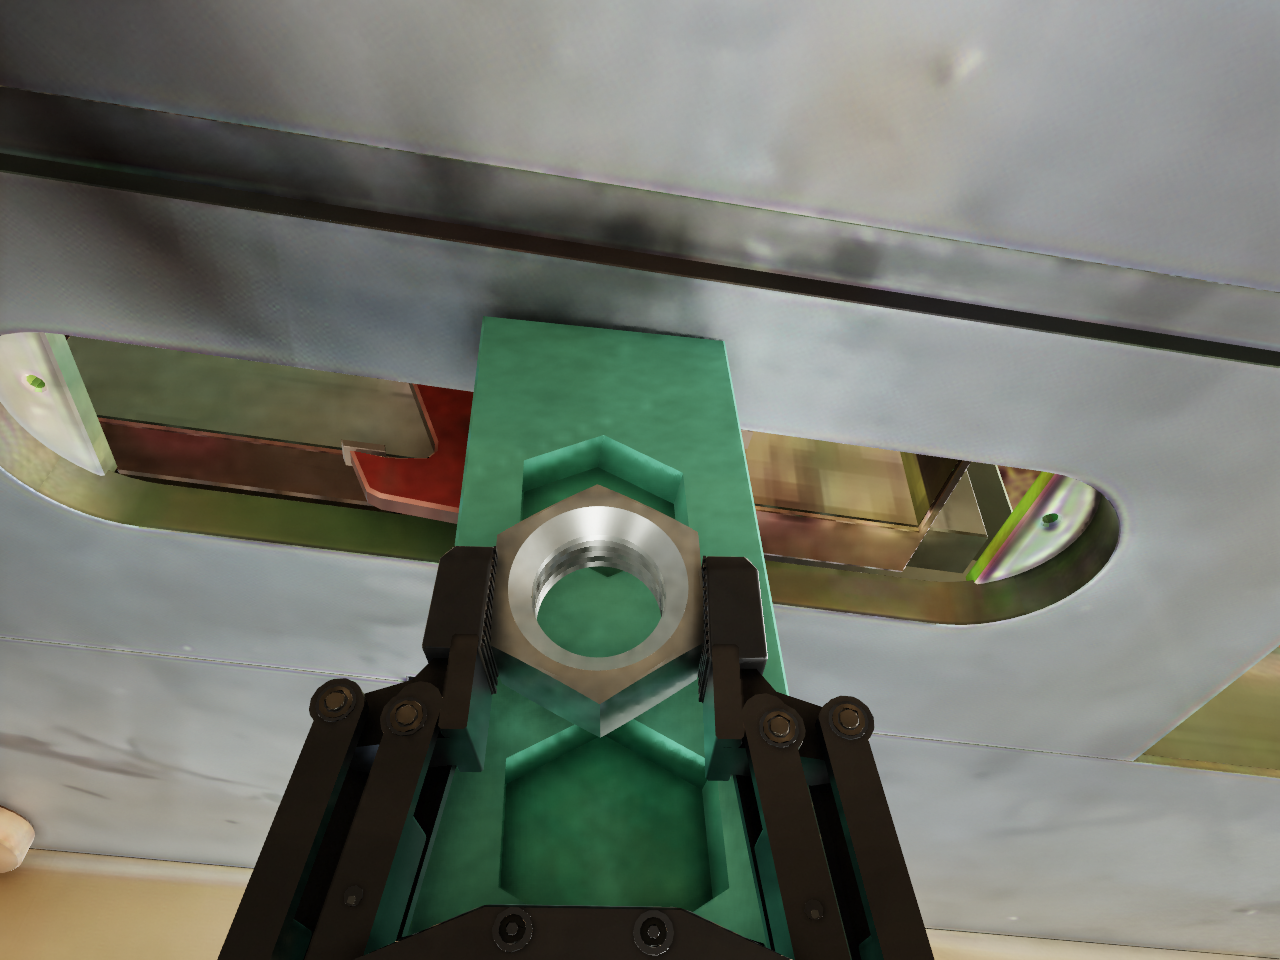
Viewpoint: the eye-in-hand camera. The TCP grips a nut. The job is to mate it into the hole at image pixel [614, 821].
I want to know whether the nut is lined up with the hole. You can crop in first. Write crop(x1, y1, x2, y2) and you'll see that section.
crop(280, 320, 920, 960)
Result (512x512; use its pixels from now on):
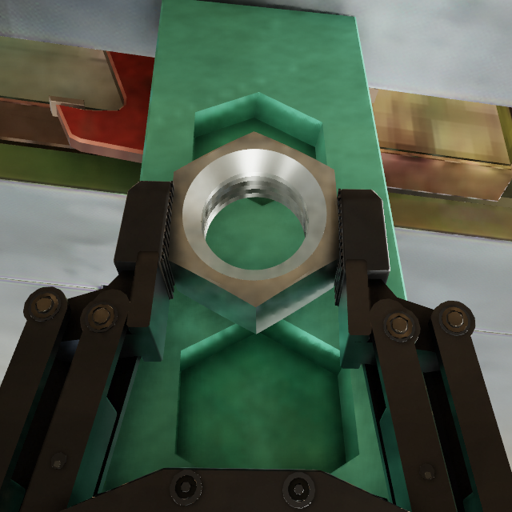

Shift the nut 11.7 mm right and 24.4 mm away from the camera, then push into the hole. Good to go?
No. That move goes the wrong way. Tilt the nut's back end 4.6° right and 12.3° away from the camera, pivoting on its leading end. Move the nut 11.7 mm right and 24.4 mm towards the camera. Then guide it straight in.
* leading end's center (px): x=255, y=248
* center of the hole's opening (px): x=267, y=401
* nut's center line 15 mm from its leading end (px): x=255, y=219
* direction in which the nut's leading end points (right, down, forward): [-0.03, 0.53, 0.84]
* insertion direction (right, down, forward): [-0.16, 0.67, 0.72]
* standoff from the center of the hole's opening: 17.6 mm
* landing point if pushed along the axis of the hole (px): x=245, y=288
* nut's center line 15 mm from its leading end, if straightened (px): x=265, y=208
